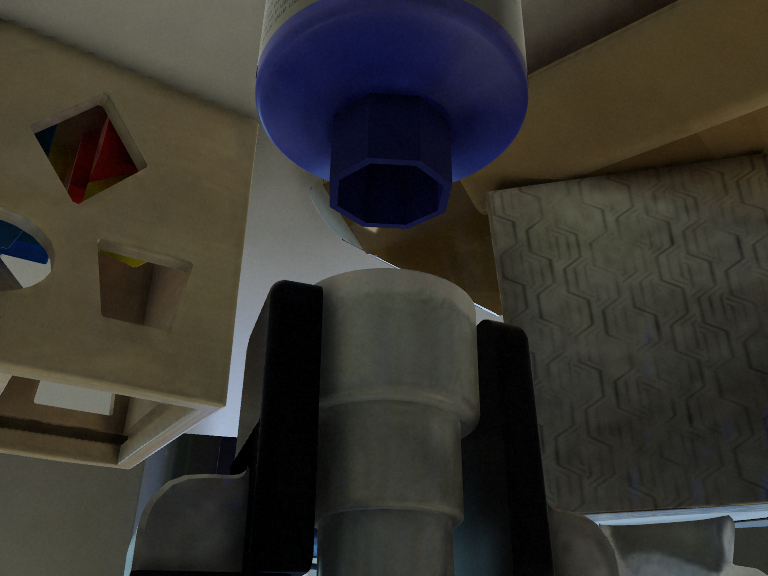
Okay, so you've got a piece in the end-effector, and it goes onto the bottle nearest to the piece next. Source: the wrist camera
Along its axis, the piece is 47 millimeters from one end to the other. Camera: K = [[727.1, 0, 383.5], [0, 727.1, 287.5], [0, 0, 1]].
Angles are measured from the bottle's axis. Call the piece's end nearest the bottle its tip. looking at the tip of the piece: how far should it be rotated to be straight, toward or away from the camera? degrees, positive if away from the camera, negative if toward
-2.6°
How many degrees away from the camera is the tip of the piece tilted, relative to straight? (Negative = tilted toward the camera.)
2.6°
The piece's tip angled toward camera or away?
away
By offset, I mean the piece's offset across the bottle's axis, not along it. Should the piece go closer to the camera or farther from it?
Farther
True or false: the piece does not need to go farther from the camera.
False
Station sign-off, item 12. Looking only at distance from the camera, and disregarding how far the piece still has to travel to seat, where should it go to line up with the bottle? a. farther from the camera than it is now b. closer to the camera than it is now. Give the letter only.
a
